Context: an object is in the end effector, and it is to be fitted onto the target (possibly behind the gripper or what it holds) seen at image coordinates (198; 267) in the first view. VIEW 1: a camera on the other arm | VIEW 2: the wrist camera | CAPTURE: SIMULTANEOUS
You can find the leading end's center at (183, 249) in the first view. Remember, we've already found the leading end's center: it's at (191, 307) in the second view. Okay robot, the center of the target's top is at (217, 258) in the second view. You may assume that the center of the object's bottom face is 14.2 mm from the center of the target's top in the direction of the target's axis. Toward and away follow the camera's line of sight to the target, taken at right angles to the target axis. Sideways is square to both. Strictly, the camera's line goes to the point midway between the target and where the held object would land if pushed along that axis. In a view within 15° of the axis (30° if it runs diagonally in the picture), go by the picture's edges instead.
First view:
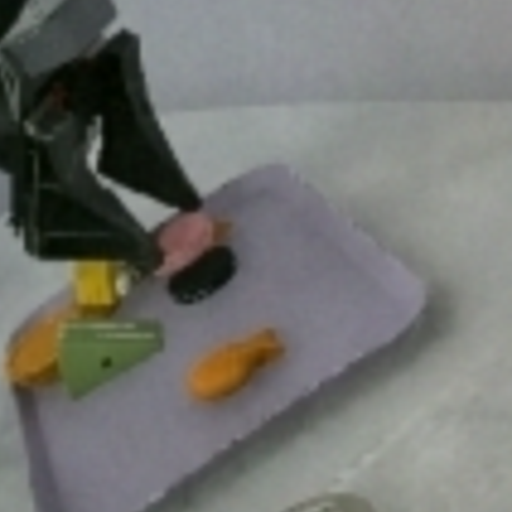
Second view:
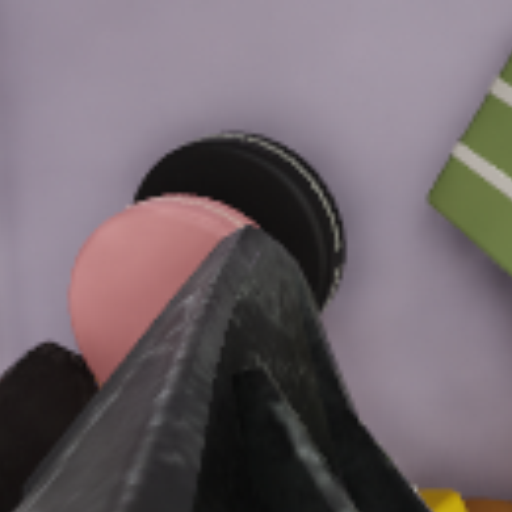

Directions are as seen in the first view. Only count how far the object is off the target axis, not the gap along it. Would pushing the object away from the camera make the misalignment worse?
Yes

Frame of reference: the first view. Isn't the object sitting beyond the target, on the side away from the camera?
Yes

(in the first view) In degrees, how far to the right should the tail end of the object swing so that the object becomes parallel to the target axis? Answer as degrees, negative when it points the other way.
5

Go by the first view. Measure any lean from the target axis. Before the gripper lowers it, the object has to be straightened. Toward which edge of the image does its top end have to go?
Right

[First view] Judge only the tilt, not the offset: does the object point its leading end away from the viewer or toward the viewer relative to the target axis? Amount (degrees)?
Away, 5 deg

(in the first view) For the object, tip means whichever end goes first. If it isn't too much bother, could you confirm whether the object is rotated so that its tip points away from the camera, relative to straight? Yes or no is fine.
Yes

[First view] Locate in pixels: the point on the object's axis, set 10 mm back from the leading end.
(176, 238)

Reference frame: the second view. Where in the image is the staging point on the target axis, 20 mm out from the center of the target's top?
(165, 295)

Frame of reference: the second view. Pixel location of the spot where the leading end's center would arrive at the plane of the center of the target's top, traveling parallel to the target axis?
(226, 280)

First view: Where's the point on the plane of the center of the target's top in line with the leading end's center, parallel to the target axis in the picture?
(193, 267)
